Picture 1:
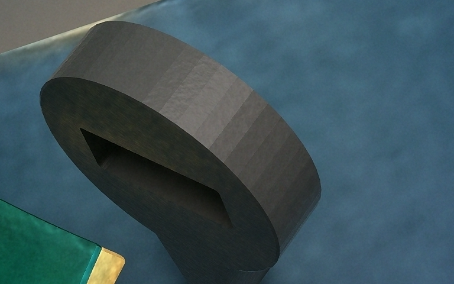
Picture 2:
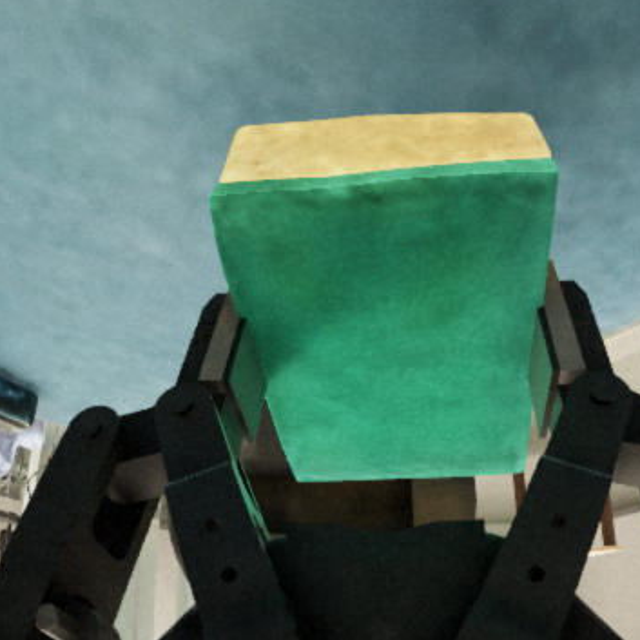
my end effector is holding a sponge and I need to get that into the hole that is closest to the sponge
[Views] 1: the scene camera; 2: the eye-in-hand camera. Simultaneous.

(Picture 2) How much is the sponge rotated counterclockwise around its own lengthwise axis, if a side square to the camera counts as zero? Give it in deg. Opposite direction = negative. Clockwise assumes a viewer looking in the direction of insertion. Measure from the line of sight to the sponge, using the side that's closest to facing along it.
-4
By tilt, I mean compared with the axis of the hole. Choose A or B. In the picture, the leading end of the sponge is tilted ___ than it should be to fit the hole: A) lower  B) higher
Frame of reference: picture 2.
A
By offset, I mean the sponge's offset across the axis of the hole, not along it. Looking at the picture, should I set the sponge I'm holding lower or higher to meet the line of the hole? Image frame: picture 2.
lower
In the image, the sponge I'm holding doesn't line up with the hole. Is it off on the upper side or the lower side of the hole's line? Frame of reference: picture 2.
upper
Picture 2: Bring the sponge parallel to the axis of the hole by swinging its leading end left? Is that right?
Yes
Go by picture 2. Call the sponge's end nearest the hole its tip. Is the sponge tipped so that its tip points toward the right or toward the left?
Its tip points toward the right.
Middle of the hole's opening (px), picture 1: (156, 178)
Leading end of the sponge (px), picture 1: (48, 220)
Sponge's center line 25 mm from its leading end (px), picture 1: (19, 276)
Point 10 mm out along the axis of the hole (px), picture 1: (141, 198)
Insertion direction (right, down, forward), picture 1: [0.56, -0.74, 0.38]
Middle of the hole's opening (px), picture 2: (314, 495)
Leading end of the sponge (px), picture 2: (407, 446)
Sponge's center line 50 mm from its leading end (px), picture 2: (395, 330)
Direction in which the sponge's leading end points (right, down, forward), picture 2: [0.07, 0.76, 0.64]
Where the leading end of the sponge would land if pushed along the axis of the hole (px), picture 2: (410, 469)
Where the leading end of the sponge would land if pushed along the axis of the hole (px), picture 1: (96, 160)
